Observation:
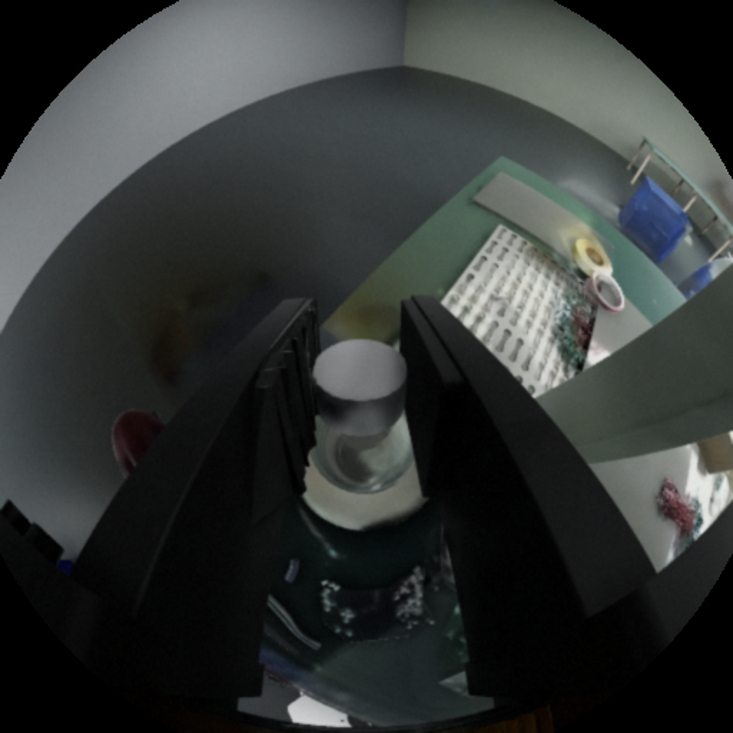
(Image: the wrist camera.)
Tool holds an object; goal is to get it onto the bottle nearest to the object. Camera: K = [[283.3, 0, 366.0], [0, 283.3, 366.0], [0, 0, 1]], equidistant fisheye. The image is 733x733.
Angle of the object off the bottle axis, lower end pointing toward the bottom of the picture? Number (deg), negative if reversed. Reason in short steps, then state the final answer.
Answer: Lower end at (360, 402)
10 mm back along its center line: (360, 376)
If it were straight, that would be at (360, 393)
The difference has a component of 17.9 px toward the top of the picture
At about 3.72 px/mm, that's 17.9 / 3.72 = 4.8 mm
Its upper end leans asin(4.8 / 10) = 29° that way, so its lower end points toward the bottom of the picture
=> 29

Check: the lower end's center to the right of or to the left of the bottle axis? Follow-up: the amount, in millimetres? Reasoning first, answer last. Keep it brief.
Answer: Lower end at (360, 402), bottle at (363, 413)
Gap along the axis ≈ 13.7 mm
Pushed straight on, it lands at (361, 412)
Its miss has a component of 2.1 px to the left
Scale that way ≈ 3.02 px/mm
Offset = 2.1 / 3.02 = 0.7 mm
=> Left, 0.7 mm

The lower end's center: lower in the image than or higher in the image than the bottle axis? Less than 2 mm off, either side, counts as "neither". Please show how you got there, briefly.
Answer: Lower end at (360, 402), bottle at (363, 413)
Gap along the axis ≈ 13.7 mm
Pushed straight on, it lands at (361, 412)
Its miss has a component of 0.7 px toward the top of the picture
Scale that way ≈ 2.94 px/mm
Offset = 0.7 / 2.94 = 0.2 mm
=> neither
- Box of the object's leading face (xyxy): [317, 373, 404, 438]
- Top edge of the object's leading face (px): (361, 373)
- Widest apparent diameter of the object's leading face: 87 px
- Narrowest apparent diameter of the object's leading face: 65 px
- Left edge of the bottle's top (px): (330, 413)
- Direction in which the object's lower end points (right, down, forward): [0.00, 0.77, 0.64]
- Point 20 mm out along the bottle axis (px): (362, 397)
